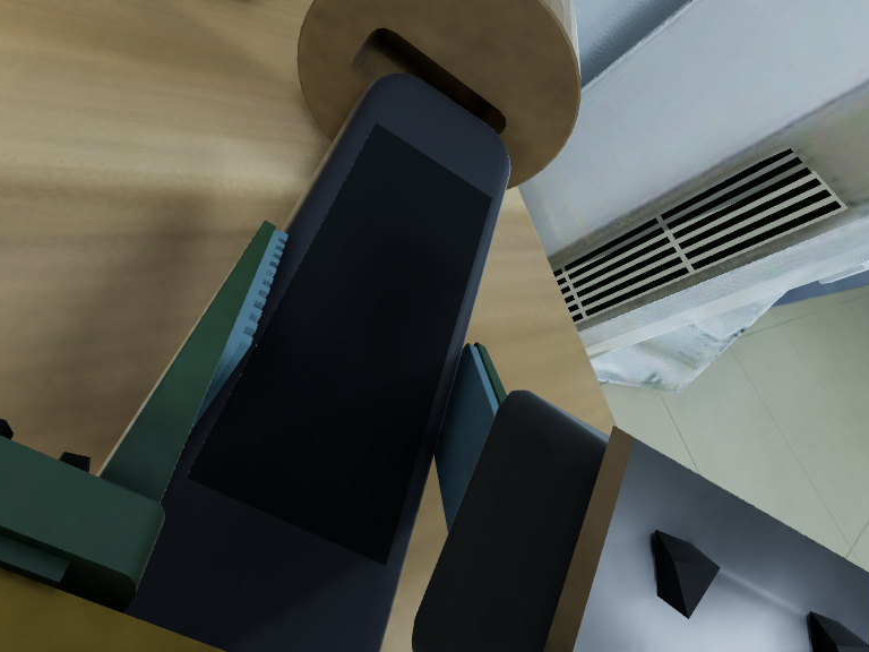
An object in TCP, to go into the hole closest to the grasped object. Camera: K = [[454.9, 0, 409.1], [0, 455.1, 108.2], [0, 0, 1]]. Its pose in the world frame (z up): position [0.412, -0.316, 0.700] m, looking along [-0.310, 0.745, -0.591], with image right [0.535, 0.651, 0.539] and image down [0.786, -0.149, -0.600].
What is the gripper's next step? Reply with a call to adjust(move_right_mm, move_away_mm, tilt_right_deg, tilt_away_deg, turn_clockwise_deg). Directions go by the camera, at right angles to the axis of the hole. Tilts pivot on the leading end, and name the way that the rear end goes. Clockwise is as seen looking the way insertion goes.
adjust(-8.3, -1.8, 2, -16, 0)
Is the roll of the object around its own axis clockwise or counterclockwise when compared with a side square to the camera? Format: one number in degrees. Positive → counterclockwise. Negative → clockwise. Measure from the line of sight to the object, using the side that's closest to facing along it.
-18
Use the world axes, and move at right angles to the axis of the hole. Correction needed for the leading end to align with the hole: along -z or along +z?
-z
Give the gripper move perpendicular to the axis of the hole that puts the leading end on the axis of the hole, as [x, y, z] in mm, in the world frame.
[-7.1, -4.5, -0.9]
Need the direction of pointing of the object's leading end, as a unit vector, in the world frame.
[-0.56, 0.78, 0.27]
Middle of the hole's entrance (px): (428,94)
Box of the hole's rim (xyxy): [345, 20, 514, 159]
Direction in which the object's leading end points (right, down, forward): [0.35, -0.72, 0.60]
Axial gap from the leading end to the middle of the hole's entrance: 0.0043 m
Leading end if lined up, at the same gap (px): (425,100)
